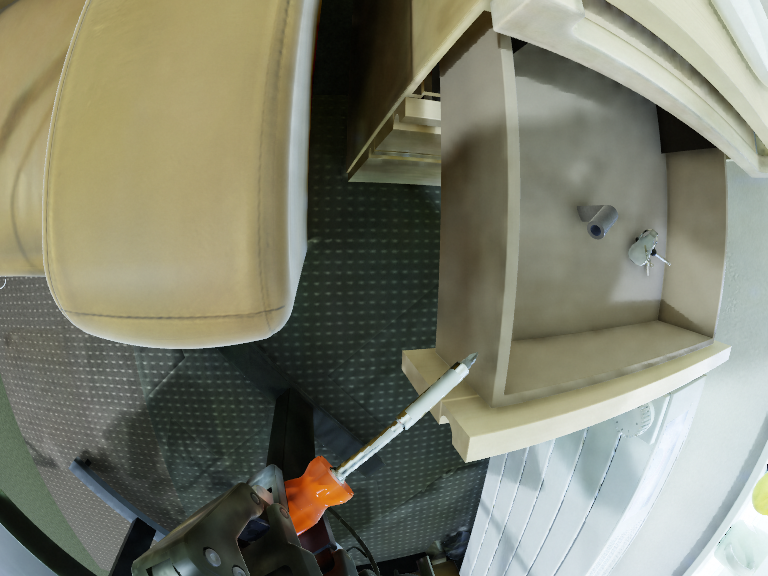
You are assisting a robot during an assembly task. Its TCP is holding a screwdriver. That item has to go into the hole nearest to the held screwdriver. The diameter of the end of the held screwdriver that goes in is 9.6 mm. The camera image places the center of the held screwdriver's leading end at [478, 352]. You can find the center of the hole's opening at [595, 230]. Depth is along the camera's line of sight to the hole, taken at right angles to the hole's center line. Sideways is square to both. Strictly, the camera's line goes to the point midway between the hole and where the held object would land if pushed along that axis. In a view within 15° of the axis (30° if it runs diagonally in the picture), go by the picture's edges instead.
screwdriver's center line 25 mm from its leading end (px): [447, 381]
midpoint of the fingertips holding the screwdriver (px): [284, 494]
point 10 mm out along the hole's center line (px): [590, 236]
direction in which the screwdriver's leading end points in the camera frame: [0.76, -0.57, 0.31]
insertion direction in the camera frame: [0.77, -0.55, 0.31]
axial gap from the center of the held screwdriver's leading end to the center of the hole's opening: 154.7 mm
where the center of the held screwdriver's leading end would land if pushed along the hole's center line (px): [596, 229]
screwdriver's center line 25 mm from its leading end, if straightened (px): [447, 380]
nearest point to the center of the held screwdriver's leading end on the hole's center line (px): [477, 353]

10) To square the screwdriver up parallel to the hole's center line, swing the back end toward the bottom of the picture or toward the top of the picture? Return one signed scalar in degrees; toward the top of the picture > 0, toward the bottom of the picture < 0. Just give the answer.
1.5

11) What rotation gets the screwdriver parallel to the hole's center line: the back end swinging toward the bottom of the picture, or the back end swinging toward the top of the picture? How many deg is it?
up, 1.5 degrees

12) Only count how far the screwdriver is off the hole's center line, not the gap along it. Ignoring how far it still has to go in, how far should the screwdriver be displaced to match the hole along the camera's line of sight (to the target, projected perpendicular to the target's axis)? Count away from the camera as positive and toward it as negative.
+2.0 mm

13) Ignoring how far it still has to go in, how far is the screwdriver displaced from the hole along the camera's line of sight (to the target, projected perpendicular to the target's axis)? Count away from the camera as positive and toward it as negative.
-2.0 mm
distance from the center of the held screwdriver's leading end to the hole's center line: 2.0 mm
